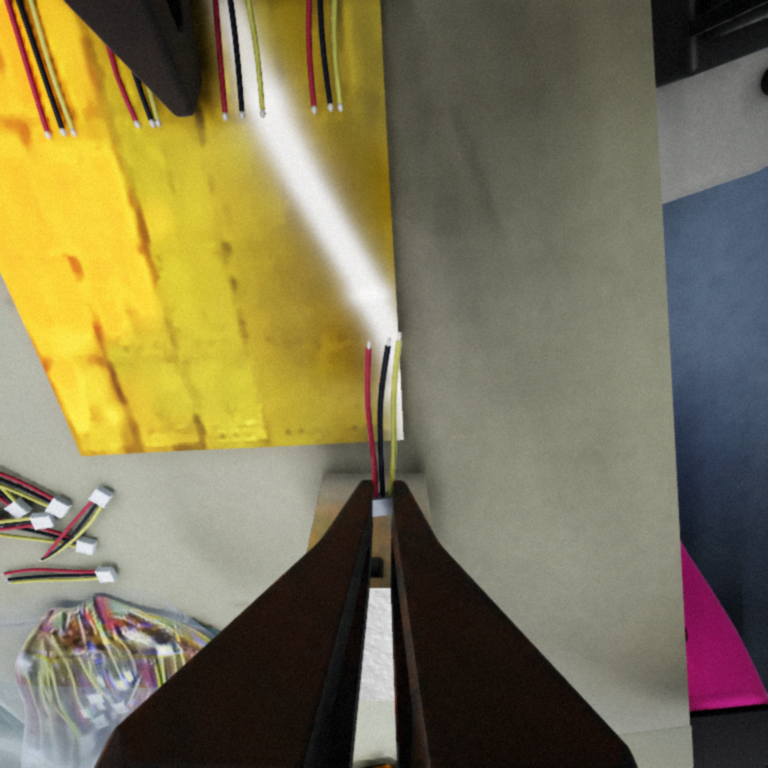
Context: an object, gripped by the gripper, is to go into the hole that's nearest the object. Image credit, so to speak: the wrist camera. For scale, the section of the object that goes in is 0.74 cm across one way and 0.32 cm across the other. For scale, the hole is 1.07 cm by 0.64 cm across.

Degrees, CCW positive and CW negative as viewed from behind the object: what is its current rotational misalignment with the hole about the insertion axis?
10°

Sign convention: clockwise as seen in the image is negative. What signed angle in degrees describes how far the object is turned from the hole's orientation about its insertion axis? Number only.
10

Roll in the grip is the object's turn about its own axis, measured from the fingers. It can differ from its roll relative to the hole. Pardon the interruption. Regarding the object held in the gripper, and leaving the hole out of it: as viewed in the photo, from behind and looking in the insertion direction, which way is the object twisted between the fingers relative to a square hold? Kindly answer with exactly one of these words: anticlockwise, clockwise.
anticlockwise

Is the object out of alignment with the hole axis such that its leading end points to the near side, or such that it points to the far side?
far side

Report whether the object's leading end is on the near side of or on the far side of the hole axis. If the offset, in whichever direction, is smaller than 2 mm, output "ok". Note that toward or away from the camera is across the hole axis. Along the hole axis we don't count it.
ok

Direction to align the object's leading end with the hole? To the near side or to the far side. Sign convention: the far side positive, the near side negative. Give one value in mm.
-0.1
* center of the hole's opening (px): (362, 567)
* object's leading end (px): (382, 512)
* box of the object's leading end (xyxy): [370, 507, 394, 518]
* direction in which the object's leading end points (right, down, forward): [-0.01, 0.87, 0.50]
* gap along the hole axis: 19.9 mm
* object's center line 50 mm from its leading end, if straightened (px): (380, 335)
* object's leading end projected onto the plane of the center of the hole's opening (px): (382, 566)
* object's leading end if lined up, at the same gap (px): (360, 513)
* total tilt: 5 degrees
